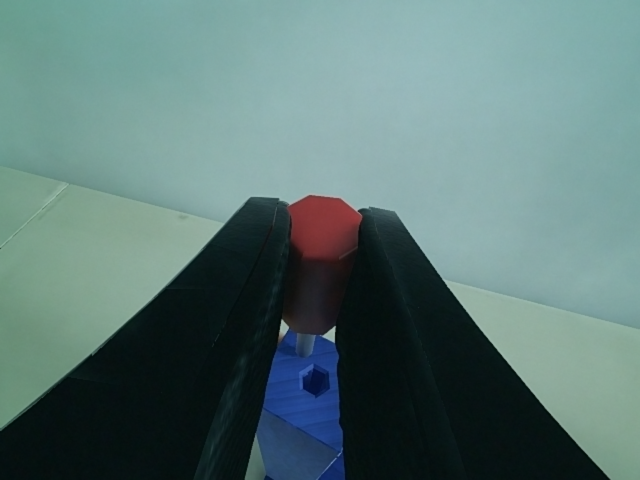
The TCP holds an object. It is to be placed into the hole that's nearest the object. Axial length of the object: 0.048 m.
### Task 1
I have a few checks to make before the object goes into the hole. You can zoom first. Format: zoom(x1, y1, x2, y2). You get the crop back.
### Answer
zoom(190, 270, 350, 430)
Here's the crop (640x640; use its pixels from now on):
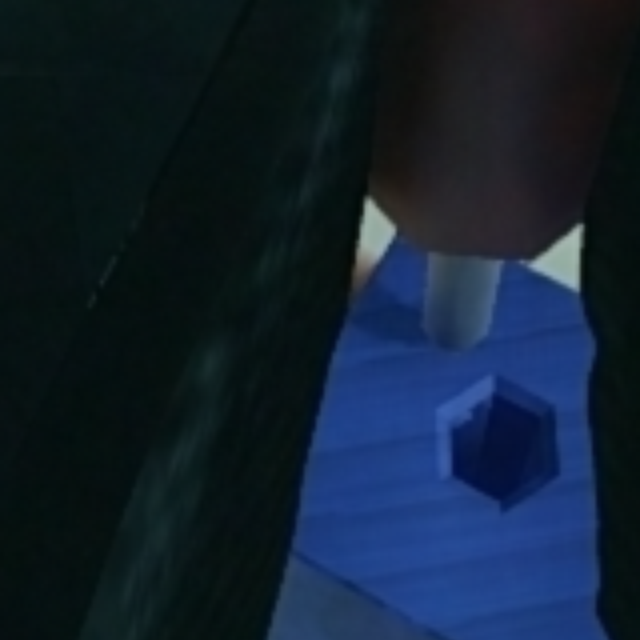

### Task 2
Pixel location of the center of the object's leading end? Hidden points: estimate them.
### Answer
(452, 336)

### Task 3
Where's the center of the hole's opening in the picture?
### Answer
(498, 441)

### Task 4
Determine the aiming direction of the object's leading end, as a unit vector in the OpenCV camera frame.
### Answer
[-0.10, 0.64, 0.76]

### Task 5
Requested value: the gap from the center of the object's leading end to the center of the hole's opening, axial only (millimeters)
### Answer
1.1

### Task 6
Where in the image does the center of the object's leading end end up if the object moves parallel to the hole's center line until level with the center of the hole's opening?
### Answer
(452, 343)

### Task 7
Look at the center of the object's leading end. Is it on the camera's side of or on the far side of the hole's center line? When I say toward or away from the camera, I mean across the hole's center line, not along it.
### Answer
Far side

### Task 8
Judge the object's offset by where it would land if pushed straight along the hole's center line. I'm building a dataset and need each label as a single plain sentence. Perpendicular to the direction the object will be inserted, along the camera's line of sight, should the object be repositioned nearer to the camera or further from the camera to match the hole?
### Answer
It should be repositioned nearer to the camera.

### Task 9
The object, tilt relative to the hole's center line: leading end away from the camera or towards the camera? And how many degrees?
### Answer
2° towards

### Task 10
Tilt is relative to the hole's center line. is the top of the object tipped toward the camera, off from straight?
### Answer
no
